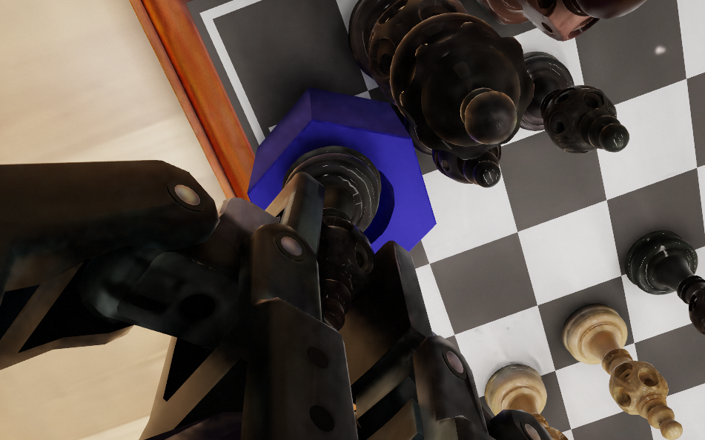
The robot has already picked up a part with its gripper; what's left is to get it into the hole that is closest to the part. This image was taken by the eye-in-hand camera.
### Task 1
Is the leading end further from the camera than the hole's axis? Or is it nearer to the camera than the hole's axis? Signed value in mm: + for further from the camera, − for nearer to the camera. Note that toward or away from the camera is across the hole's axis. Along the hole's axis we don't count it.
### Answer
-8
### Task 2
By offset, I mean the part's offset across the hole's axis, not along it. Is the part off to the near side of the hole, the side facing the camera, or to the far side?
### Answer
near
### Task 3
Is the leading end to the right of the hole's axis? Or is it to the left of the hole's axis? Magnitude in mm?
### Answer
3 mm left
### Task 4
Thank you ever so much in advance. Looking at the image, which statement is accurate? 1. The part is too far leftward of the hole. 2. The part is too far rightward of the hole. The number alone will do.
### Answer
1
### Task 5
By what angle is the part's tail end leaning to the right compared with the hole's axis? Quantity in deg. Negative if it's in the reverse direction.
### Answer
-4
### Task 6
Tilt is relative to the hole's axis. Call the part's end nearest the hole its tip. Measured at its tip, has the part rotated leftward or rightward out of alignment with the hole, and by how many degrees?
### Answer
Rightward, 4°
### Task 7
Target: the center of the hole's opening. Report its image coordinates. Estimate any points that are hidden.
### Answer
(344, 209)
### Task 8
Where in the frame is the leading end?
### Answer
(333, 192)
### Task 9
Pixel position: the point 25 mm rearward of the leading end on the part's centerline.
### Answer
(331, 227)
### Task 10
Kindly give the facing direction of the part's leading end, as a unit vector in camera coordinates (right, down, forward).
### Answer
[-0.03, -0.41, 0.91]
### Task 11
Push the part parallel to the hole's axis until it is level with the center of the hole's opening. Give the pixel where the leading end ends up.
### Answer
(332, 187)
